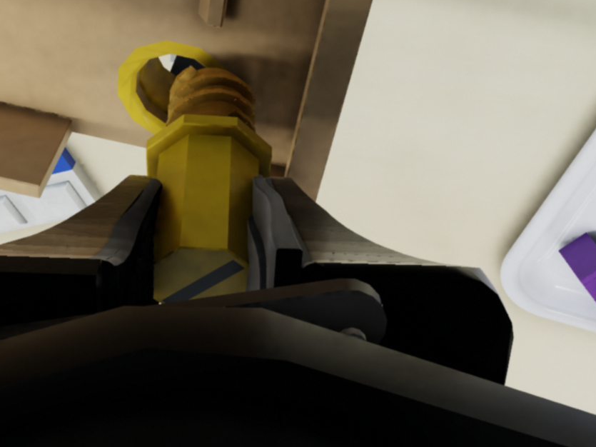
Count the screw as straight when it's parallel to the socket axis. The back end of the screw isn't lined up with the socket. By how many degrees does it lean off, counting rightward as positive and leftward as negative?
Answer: +9°
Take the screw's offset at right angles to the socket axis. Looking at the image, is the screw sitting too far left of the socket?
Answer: No
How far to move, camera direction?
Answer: 7 mm away from the camera.
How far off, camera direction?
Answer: 7 mm too close to the camera.
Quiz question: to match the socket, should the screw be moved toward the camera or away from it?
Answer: Away from it
